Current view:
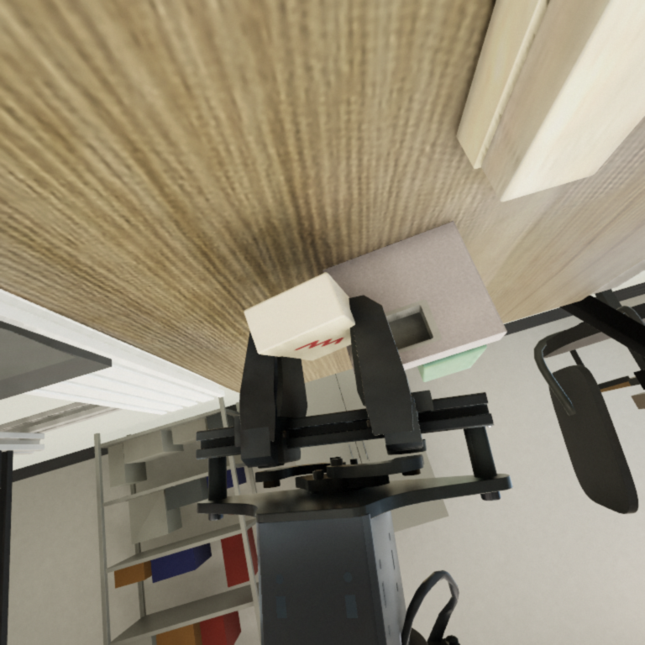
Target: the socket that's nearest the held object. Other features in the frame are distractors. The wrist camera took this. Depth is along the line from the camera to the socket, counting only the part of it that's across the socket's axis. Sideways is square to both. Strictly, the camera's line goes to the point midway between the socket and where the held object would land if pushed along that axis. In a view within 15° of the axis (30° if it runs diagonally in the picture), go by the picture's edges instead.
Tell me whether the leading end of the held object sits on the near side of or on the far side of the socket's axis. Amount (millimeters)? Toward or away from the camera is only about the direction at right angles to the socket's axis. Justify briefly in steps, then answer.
Leading end at x=334, y=334, socket at x=393, y=332
Gap along the axis ≈ 2.7 mm
Pushed straight in, it lands at x=336, y=335
Its miss has a component of 24.6 px to the far side
Scale that way ≈ 2.09 px/mm
Offset = 24.6 / 2.09 = 11.8 mm
Final answer: 11.8 mm to the far side

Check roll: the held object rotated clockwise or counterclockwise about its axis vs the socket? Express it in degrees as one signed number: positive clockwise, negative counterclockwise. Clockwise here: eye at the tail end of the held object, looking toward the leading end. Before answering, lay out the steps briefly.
Across its leading end, its midline runs from x=306, y=346 to x=364, y=321
Matched to the socket, that would run from x=305, y=344 to x=364, y=323
So it's rolled about 4° counterclockwise
Final answer: -4

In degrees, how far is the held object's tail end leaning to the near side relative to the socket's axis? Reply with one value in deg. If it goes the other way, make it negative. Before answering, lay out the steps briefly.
Leading end at x=334, y=334
50 mm back along its center line: x=302, y=317
If it were straight, that would be at x=302, y=296
The difference has a component of 18.1 px to the near side
At about 2.77 px/mm, that's 18.1 / 2.77 = 6.5 mm
Its tail end leans asin(6.5 / 50) = 7° that way, so its leading end points to the far side
Final answer: +7

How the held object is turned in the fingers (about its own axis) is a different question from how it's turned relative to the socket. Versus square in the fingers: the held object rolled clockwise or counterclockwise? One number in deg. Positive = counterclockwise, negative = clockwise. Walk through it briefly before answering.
Across its leading end, its midline runs from x=306, y=346 to x=364, y=321
Square in the fingers, that would run from x=304, y=339 to x=366, y=328
So it's rolled about 13° counterclockwise
Final answer: +13

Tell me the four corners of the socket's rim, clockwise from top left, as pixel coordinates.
x=355, y=326, x=420, y=304, x=433, y=338, x=366, y=360

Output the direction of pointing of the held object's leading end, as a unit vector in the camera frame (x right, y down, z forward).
[0.24, 0.14, 0.96]

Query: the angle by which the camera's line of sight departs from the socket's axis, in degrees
15
